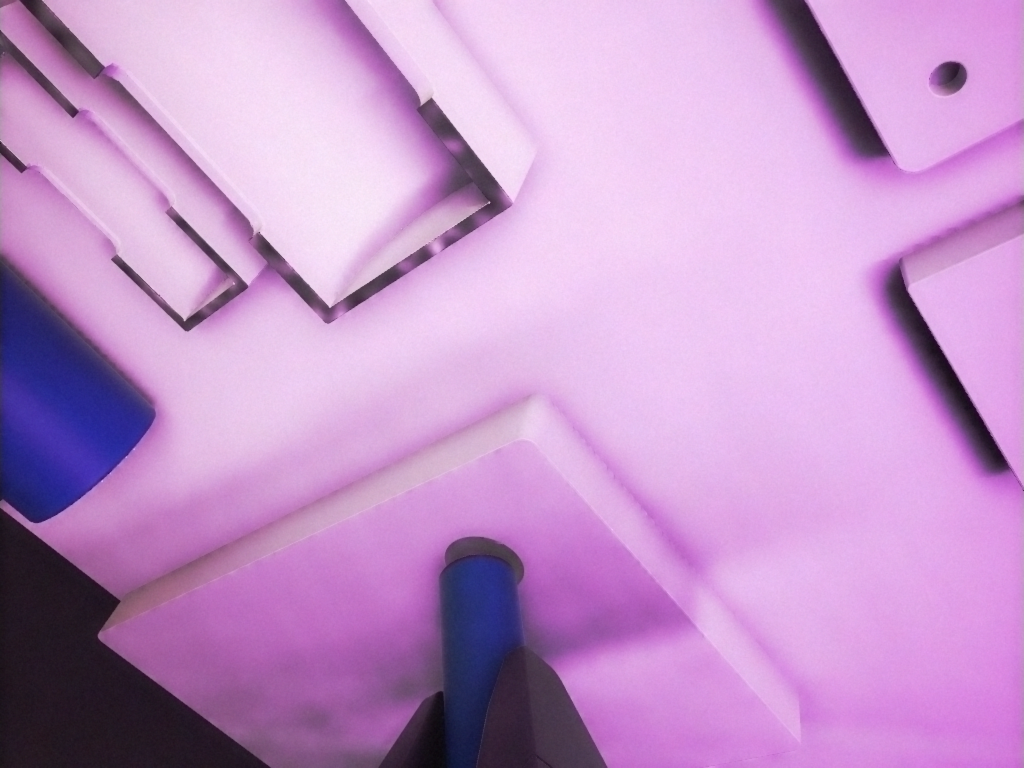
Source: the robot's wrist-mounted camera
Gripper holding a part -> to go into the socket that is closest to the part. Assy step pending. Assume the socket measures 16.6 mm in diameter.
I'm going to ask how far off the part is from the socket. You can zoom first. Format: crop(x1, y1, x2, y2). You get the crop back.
crop(340, 400, 640, 700)
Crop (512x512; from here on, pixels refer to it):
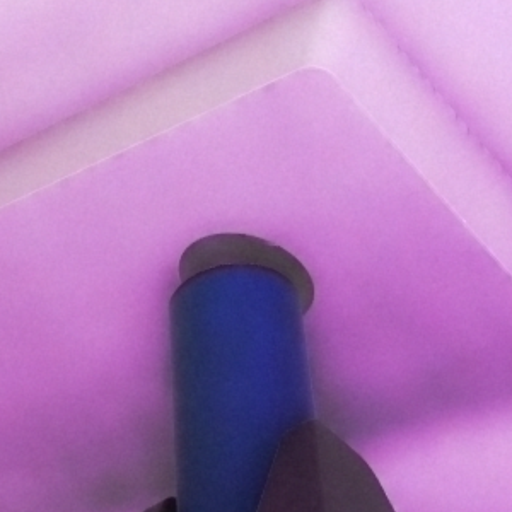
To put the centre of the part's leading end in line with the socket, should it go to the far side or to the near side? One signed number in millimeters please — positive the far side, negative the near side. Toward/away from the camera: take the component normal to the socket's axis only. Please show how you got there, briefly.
Leading end at [234, 304], socket at [245, 282]
Gap along the axis ≈ 5.9 mm
Pushed straight in, it lands at [245, 266]
Its miss has a component of 15.1 px to the near side
Scale that way ≈ 5.29 px/mm
Offset = 15.1 / 5.29 = 2.9 mm
Answer: 2.9
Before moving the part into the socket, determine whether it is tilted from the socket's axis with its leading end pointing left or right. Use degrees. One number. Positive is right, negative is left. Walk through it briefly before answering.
Leading end at [234, 304]
20 mm back along its center line: [247, 451]
If it were straight, that would be at [190, 448]
The difference has a component of 55.8 px right
At about 9.33 px/mm, that's 55.8 / 9.33 = 6.0 mm
Its rear end leans asin(6.0 / 20) = 17° that way, so its leading end points left
Answer: -17
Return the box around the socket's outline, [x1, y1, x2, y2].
[178, 234, 313, 328]
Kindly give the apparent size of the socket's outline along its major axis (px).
137 px
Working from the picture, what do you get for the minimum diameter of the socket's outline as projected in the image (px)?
88 px
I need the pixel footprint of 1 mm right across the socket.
8.2
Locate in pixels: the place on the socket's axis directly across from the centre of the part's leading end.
[234, 320]
